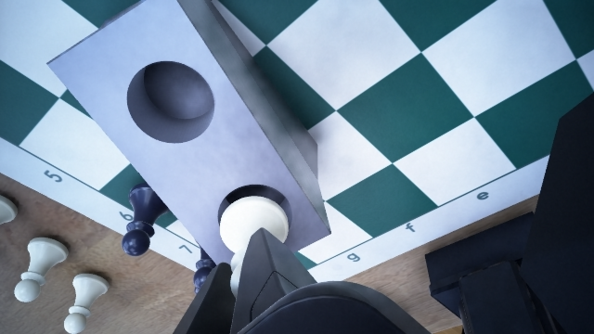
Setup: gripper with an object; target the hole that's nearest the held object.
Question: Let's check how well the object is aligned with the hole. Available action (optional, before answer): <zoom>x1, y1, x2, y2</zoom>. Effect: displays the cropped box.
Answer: <zoom>180, 130, 320, 270</zoom>
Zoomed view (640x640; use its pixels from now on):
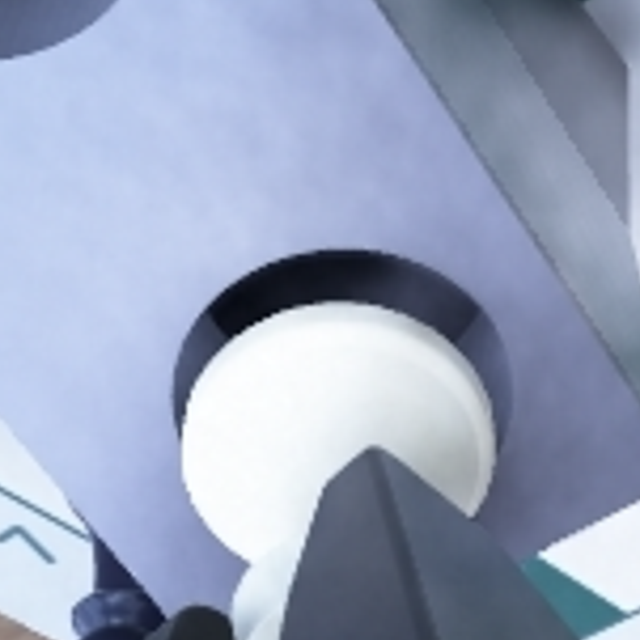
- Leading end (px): (339, 429)
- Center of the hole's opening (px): (343, 398)
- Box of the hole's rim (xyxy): [172, 249, 513, 537]
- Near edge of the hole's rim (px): (345, 248)
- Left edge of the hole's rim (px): (171, 399)
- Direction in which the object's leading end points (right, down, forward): [-0.08, -0.44, 0.90]
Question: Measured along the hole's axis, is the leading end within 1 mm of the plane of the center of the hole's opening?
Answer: Yes
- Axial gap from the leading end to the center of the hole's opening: 0 mm
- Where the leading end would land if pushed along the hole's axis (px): (339, 428)
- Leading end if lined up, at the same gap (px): (343, 399)
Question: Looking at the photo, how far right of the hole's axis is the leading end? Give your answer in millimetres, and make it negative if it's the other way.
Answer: 0
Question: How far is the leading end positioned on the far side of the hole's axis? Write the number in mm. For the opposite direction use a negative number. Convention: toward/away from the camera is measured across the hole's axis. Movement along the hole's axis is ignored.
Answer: 2
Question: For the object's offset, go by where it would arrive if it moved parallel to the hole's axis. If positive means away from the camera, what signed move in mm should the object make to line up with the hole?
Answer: -2 mm
